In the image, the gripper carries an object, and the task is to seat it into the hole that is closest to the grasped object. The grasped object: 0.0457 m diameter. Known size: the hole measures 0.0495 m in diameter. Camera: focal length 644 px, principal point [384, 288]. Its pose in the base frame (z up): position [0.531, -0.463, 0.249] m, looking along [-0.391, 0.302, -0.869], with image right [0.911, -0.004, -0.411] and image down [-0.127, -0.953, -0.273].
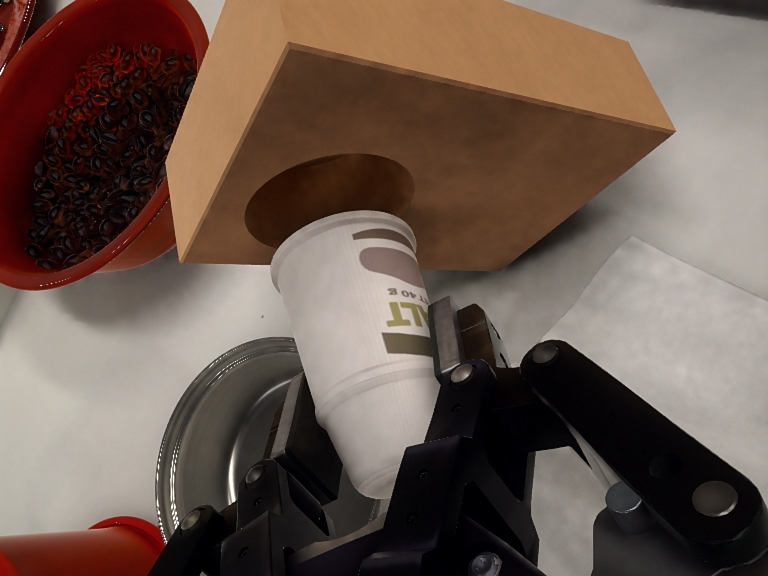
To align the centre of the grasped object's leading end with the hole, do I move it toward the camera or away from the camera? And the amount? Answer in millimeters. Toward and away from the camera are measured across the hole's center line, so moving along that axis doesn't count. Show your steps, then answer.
Leading end at [343, 258], hole at [331, 207]
Gap along the axis ≈ 7.0 mm
Pushed straight in, it lands at [338, 238]
Its miss has a component of 31.6 px away from the camera
Scale that way ≈ 1.67 px/mm
Offset = 31.6 / 1.67 = 18.9 mm
Answer: Toward, 18.9 mm
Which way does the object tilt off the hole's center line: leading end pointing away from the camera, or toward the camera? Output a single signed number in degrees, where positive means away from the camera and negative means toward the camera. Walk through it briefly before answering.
If it were straight, the object would be seen about 63° from end-on
It's seen about 56° from end-on
Its tail end leans 63 - 56 = 7° toward the camera, so its leading end points away from the camera
Answer: 7
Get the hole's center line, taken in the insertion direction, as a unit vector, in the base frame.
[-0.27, 0.96, 0.00]
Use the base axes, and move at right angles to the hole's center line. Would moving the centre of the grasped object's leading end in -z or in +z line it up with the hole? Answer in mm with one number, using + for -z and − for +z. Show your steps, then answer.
Move right ≈ 0.3 mm, along [0.89, 0.25, -0.37]
Move away from the camera ≈ -18.9 mm, along [-0.36, -0.10, -0.93]
z: 0.3 × -0.37 + -18.9 × -0.93 = 17.5 mm
Answer: -17.5
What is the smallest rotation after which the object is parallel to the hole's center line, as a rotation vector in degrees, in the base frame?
[5, 2, -4]
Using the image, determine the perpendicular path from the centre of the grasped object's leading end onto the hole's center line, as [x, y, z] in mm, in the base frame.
[7.0, 1.9, 17.5]
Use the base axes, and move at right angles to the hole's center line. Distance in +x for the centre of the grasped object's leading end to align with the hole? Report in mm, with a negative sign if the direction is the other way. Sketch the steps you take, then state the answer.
Move right ≈ 0.3 mm, along [0.89, 0.25, -0.37]
Move away from the camera ≈ -18.9 mm, along [-0.36, -0.10, -0.93]
x: 0.3 × 0.89 + -18.9 × -0.36 = 7.1 mm
Answer: 7.1
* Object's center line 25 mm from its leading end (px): [364, 326]
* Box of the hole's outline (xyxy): [244, 153, 414, 251]
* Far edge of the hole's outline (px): [341, 246]
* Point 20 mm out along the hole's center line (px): [347, 268]
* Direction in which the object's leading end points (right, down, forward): [-0.27, -0.82, 0.50]
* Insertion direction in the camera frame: [-0.25, -0.89, 0.39]
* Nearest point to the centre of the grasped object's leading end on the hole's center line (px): [336, 228]
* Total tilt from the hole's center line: 7°
